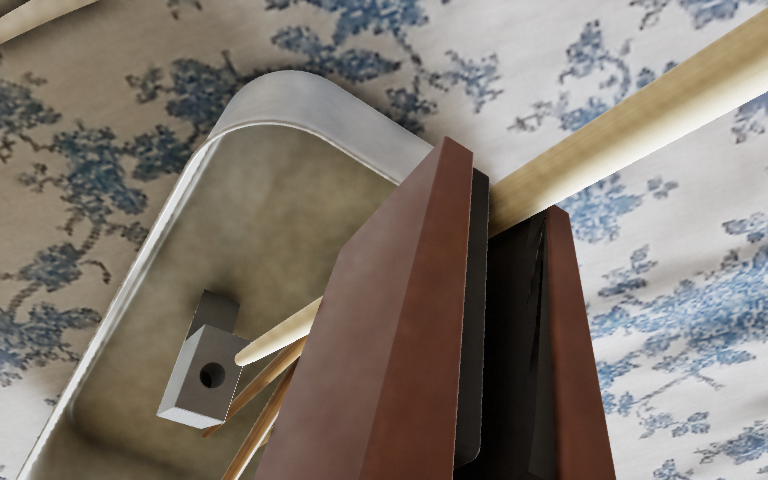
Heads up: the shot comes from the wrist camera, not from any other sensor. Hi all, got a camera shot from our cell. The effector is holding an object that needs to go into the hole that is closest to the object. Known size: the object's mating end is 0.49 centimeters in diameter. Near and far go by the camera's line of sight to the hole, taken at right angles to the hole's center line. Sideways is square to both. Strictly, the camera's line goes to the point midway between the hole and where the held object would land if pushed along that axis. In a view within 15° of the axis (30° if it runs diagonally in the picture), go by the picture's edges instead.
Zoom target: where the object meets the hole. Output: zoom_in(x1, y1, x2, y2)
zoom_in(190, 300, 290, 400)
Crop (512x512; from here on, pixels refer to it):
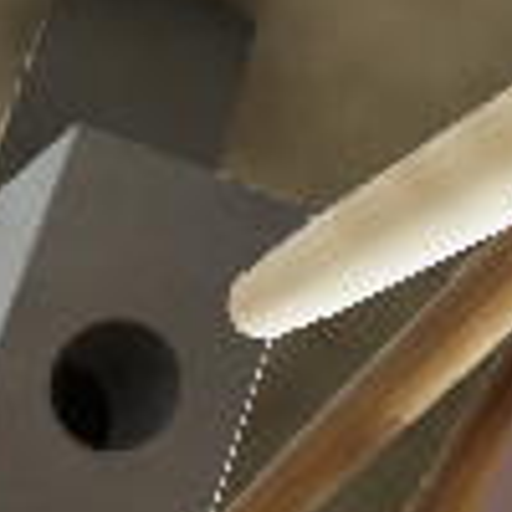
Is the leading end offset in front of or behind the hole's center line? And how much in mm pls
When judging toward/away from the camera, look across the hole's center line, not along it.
behind, 3 mm
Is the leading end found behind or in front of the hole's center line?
behind
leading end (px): [258, 306]
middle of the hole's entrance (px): [116, 385]
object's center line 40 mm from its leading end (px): [495, 166]
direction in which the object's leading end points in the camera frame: [-0.47, 0.33, 0.82]
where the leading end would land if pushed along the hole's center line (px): [162, 359]
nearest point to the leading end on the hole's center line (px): [208, 334]
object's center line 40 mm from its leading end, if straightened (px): [510, 167]
